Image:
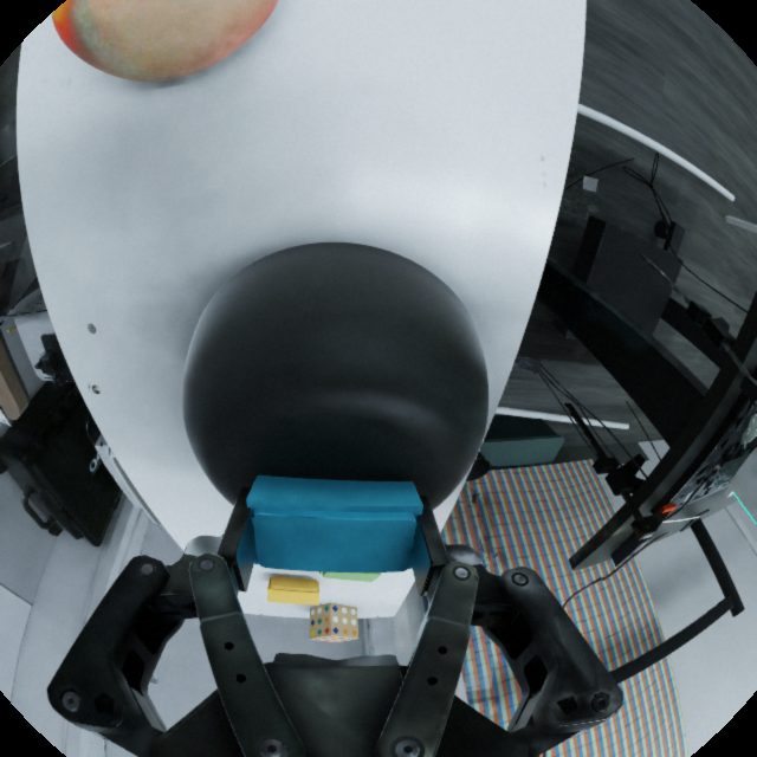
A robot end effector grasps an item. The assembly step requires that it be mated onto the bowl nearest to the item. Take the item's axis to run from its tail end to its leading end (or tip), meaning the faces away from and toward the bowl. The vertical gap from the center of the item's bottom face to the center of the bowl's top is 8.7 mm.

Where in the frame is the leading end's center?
[334, 512]
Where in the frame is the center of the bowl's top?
[333, 490]
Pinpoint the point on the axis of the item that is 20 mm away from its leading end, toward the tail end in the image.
[334, 541]
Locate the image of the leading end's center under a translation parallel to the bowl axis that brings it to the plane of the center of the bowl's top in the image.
[334, 495]
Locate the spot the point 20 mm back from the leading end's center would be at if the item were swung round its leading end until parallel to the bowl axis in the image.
[334, 554]
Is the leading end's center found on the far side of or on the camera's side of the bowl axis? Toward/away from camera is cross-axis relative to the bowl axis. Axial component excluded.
far side
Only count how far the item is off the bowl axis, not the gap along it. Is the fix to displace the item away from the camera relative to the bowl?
No
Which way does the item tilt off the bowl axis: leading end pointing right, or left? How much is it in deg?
0°
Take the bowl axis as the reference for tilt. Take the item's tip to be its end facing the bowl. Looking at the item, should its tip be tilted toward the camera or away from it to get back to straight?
toward
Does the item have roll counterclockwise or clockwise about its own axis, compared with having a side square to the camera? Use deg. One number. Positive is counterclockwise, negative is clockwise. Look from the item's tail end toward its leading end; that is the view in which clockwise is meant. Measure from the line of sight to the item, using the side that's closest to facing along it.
-1
